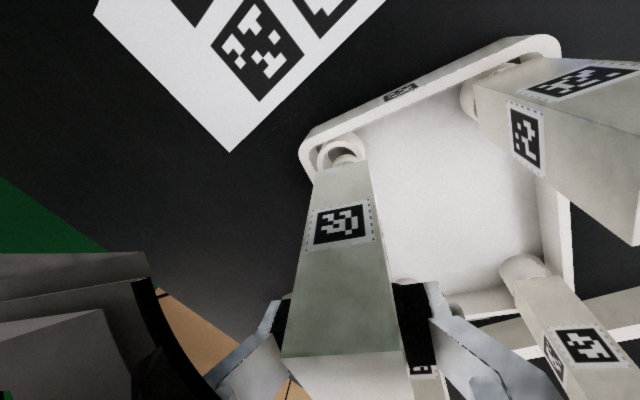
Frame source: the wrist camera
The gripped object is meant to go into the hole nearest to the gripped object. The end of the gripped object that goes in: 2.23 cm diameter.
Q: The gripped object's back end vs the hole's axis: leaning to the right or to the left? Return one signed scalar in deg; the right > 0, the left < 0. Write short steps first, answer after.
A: Leading end at (347, 167)
50 mm back along its center line: (348, 212)
If it were straight, that would be at (340, 206)
The difference has a component of 8.2 px to the right
At about 1.96 px/mm, that's 8.2 / 1.96 = 4.2 mm
Its back end leans asin(4.2 / 50) = 5° that way, so its leading end points to the left
=> 5

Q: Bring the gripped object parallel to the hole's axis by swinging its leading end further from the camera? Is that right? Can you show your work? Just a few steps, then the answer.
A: If it were straight, the gripped object would be seen about 24° from end-on
It's seen about 27° from end-on
Its back end leans 27 - 24 = 3° further from the camera, so its leading end points nearer to the camera
=> Yes

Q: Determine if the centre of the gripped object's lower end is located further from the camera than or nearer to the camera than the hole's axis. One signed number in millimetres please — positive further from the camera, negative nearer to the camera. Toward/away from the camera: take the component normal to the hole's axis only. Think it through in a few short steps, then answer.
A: Leading end at (347, 167), hole at (340, 163)
Gap along the axis ≈ 1.4 mm
Pushed straight in, it lands at (347, 166)
Its miss has a component of 1.5 px further from the camera
Scale that way ≈ 1.36 px/mm
Offset = 1.5 / 1.36 = 1.1 mm
=> 1.1

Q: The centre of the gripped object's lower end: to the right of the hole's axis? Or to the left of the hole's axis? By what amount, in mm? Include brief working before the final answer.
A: Leading end at (347, 167), hole at (340, 163)
Gap along the axis ≈ 1.4 mm
Pushed straight in, it lands at (347, 166)
Its miss has a component of 7.4 px to the right
Scale that way ≈ 1.47 px/mm
Offset = 7.4 / 1.47 = 5.0 mm
=> 5.0 mm right

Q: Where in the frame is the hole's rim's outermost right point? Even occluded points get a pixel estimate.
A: (357, 167)

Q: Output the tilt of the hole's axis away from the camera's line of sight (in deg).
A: 23

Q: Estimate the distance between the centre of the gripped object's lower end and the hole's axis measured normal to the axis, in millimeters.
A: 5.2

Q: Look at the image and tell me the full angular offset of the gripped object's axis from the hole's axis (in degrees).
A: 6
